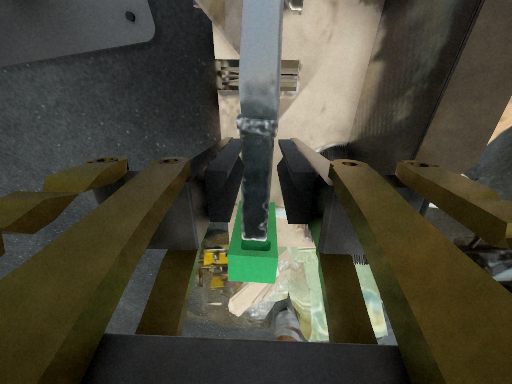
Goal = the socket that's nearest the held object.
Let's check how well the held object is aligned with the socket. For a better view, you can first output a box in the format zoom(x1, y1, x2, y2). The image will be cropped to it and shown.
zoom(180, 150, 320, 290)
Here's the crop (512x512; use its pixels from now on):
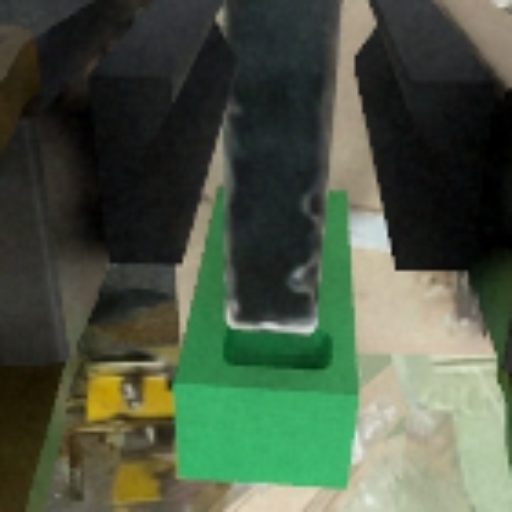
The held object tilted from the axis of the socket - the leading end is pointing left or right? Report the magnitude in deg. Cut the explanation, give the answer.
Right, 1°
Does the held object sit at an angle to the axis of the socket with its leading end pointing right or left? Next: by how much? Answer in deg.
Right, 1°
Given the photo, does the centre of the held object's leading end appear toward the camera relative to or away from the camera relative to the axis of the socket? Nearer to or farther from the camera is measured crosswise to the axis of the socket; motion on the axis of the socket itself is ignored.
Toward
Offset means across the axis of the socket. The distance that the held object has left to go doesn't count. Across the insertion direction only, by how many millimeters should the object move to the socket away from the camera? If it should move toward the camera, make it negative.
+3.4 mm
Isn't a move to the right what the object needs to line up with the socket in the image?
Yes
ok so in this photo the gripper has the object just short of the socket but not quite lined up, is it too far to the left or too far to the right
too far to the left
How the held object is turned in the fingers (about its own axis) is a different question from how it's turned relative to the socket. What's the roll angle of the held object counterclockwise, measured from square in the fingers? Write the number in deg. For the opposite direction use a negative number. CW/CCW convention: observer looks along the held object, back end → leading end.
-3
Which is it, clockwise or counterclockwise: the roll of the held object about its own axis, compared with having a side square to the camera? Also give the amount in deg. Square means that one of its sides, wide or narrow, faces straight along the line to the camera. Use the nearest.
Clockwise, 4°
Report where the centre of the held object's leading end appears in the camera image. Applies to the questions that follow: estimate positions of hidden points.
[271, 324]
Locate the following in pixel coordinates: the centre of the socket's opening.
[277, 346]
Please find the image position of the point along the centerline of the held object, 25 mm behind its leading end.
[273, 242]
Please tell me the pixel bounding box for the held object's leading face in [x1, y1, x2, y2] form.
[227, 311, 315, 338]
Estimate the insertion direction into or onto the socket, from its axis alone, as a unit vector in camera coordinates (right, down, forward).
[-0.03, 0.86, 0.51]
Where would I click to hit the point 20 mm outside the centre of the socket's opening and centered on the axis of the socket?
[280, 286]
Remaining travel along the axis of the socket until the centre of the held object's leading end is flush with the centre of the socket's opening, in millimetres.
10.9 mm
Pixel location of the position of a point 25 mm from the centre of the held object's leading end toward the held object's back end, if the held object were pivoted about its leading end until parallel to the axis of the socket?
[275, 241]
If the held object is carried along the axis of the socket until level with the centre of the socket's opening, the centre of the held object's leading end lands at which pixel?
[270, 356]
